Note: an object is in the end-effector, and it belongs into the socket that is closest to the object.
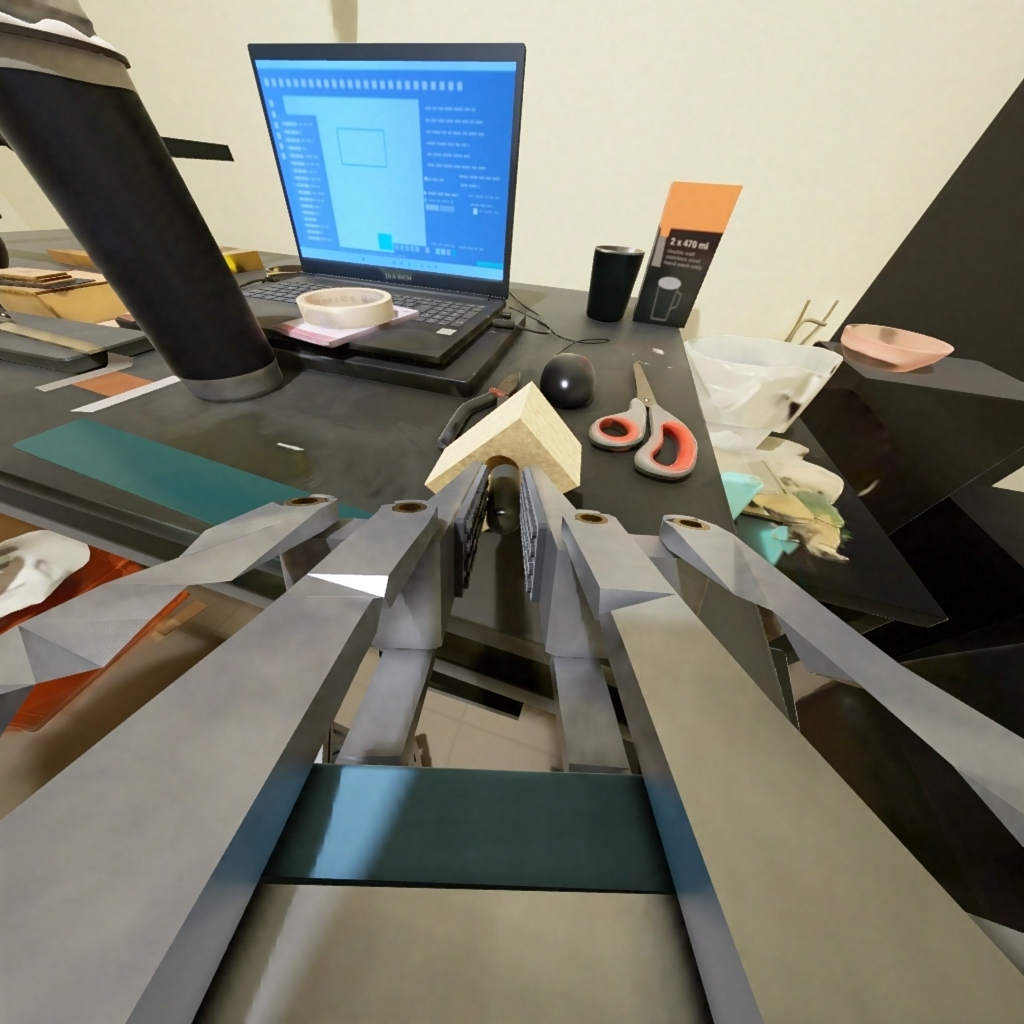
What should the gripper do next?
Swing the object's rear end 7.6° left and 6.7° away from the camera, pivoting on its leading end. Move the object 3.0 mm left and 1.1 mm away from the camera. Then slide it straight in.
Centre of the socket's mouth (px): (501, 470)
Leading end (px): (505, 477)
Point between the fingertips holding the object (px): (504, 488)
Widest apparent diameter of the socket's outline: 36 px
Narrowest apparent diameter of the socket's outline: 28 px
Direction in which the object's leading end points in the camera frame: [0.03, -0.67, 0.74]
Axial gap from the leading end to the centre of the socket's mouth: 5.8 mm
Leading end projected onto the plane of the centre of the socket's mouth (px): (508, 470)
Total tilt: 10.1°
